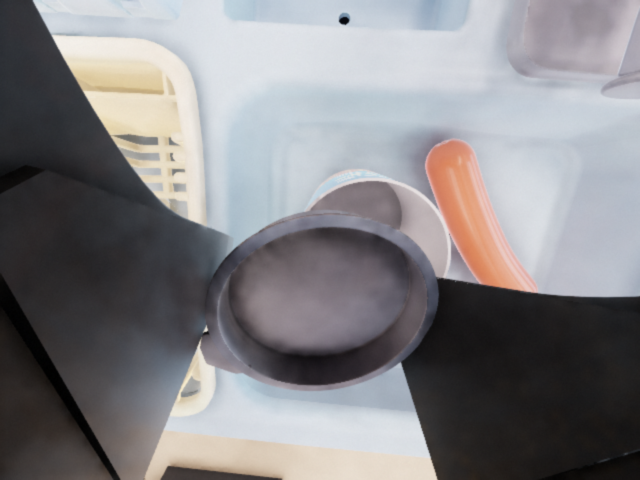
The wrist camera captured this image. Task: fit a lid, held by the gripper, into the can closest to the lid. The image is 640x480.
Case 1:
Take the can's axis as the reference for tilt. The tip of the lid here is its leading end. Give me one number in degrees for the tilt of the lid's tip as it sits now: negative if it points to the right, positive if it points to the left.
+6°
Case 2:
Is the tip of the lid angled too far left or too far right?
Too far left
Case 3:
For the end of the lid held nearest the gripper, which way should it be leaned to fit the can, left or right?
left
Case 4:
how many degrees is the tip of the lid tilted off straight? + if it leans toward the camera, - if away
+14°
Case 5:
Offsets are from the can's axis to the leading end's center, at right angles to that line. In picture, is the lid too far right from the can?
No
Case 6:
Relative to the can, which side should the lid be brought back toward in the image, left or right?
Right
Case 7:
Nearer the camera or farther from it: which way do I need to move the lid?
Nearer the camera.
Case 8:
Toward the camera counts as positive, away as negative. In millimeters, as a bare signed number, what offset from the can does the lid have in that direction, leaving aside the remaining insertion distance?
-2
